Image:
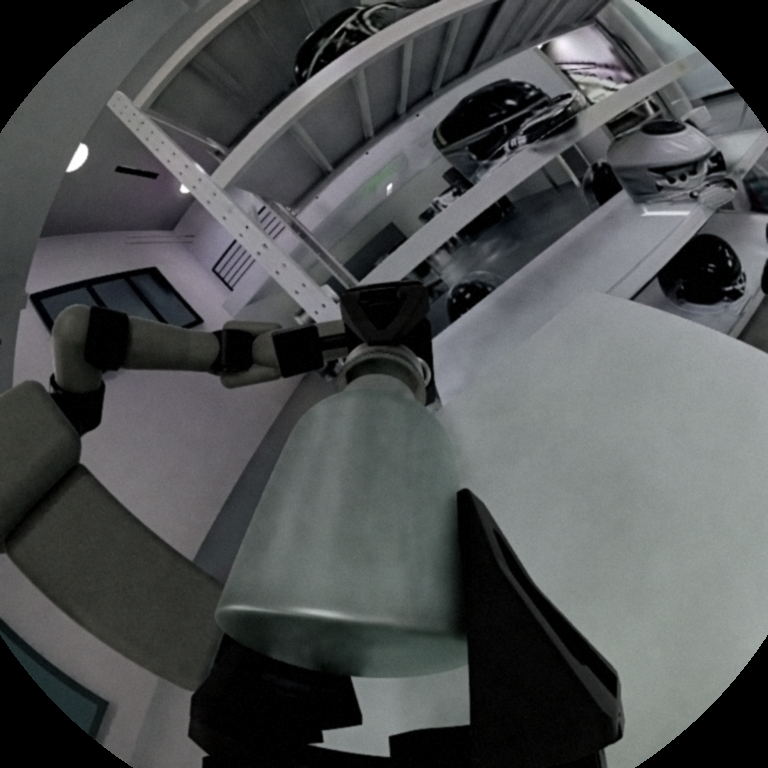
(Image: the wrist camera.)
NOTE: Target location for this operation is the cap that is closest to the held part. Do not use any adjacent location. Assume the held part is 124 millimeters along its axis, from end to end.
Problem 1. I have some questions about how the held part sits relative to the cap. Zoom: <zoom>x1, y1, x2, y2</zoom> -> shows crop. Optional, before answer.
<zoom>190, 270, 600, 680</zoom>
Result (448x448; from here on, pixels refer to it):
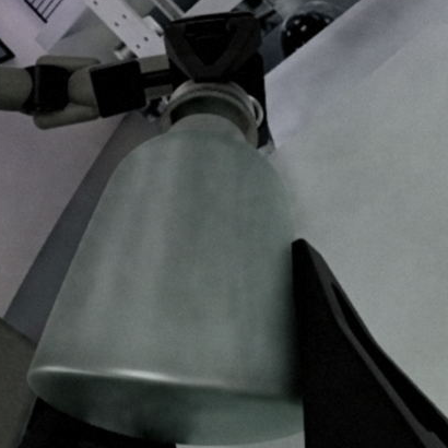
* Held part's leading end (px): (205, 151)
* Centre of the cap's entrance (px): (207, 139)
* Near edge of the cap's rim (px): (213, 95)
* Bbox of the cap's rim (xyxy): [161, 95, 253, 177]
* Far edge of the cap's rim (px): (202, 177)
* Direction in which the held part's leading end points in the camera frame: [0.05, -0.47, 0.88]
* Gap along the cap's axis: 7.3 mm
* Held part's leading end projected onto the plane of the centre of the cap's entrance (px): (206, 144)

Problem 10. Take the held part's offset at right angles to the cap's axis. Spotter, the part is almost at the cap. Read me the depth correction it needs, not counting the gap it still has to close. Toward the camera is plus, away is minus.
+3.4 mm

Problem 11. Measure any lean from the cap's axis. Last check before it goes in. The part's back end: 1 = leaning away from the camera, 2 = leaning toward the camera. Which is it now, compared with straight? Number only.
1

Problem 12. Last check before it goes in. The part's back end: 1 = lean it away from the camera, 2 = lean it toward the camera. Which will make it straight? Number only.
2
